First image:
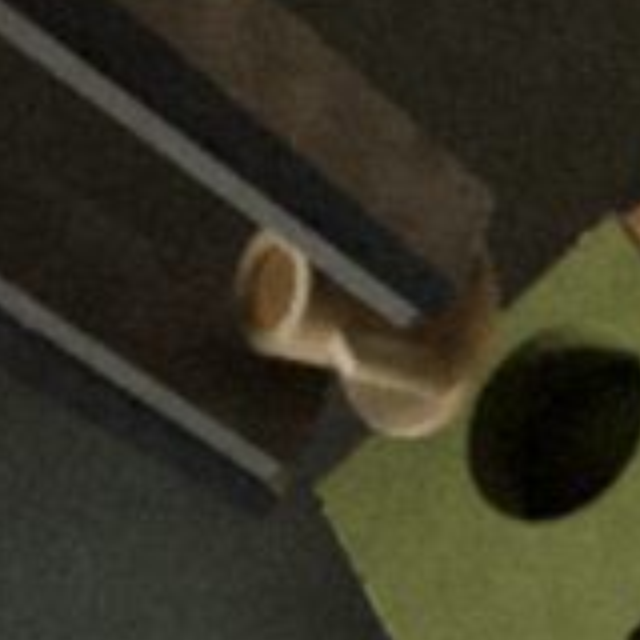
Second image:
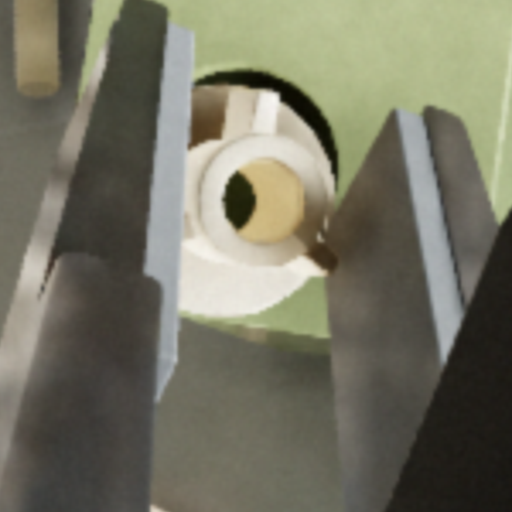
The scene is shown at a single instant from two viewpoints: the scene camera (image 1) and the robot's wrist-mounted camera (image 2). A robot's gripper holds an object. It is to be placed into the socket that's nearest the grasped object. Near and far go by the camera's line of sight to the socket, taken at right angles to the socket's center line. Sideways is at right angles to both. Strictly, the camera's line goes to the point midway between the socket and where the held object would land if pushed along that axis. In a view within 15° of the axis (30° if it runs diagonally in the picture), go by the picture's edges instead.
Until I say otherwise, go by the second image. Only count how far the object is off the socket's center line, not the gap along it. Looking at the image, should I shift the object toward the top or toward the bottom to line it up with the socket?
Shift it toward the top of the image.

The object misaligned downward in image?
Yes

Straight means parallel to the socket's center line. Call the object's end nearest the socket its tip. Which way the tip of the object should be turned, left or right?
It should be turned to the right.
